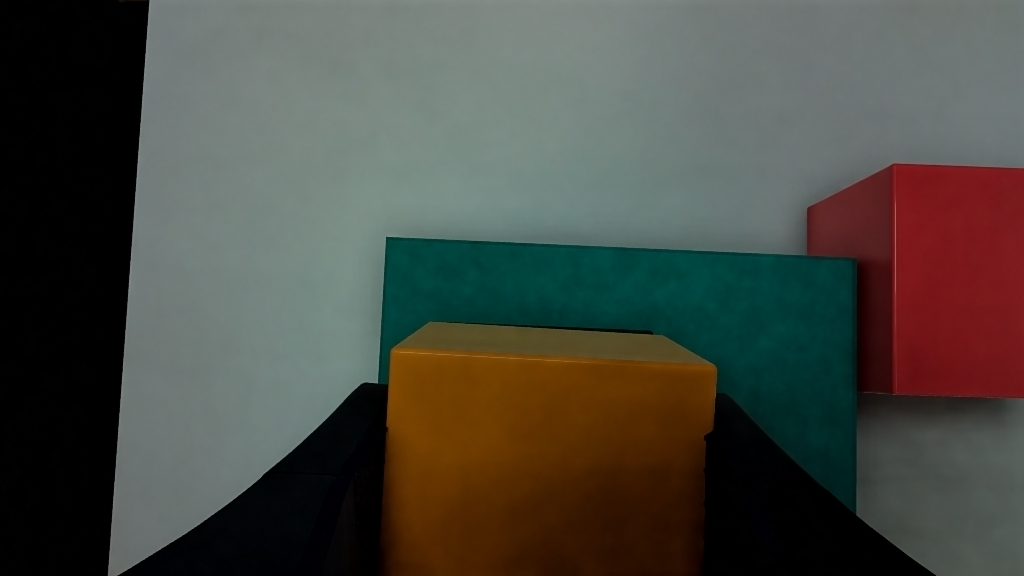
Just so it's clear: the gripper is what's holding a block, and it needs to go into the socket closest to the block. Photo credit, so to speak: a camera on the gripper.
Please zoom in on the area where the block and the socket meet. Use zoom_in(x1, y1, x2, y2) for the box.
zoom_in(370, 186, 760, 576)
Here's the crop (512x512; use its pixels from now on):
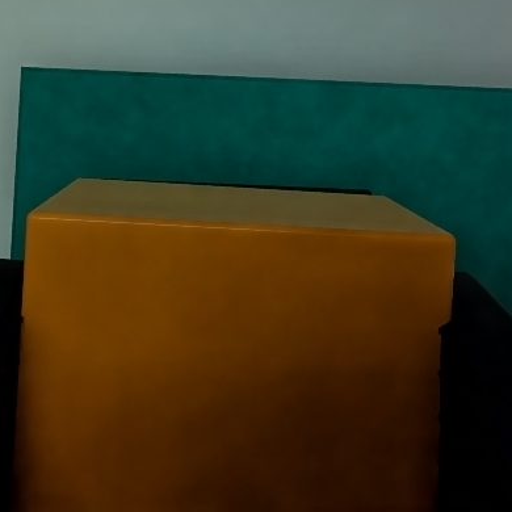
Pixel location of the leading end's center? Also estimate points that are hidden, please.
[223, 340]
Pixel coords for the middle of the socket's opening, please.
[221, 331]
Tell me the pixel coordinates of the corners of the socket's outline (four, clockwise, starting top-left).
[79, 177], [373, 189], [365, 489], [64, 478]
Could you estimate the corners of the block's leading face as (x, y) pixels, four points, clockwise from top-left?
[76, 177], [389, 195], [369, 502], [59, 482]
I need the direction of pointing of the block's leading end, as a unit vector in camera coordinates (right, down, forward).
[0.02, -0.04, 1.00]
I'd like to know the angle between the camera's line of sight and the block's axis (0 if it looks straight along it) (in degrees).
13 degrees
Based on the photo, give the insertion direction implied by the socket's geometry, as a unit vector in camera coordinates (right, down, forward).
[-0.03, 0.09, 1.00]
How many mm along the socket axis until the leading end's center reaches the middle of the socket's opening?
Hard to tell when looking along the axis: probably 0 to 12 mm. A look from the side would help.
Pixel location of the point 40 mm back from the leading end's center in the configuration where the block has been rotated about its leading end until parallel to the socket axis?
[248, 380]
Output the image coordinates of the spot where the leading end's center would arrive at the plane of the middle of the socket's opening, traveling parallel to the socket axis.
[219, 334]
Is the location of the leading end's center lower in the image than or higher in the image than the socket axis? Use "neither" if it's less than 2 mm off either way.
neither
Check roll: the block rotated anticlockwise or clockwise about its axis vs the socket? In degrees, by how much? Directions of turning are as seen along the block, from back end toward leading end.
Clockwise, 1 degree
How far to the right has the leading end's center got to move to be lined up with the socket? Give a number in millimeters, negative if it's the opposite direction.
0.3
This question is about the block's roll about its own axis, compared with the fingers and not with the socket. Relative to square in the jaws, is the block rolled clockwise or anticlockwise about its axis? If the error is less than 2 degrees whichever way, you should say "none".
none
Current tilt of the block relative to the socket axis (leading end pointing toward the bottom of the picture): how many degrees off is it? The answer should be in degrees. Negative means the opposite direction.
-7
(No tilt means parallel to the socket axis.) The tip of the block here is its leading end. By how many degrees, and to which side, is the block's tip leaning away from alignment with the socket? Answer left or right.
3 degrees, right
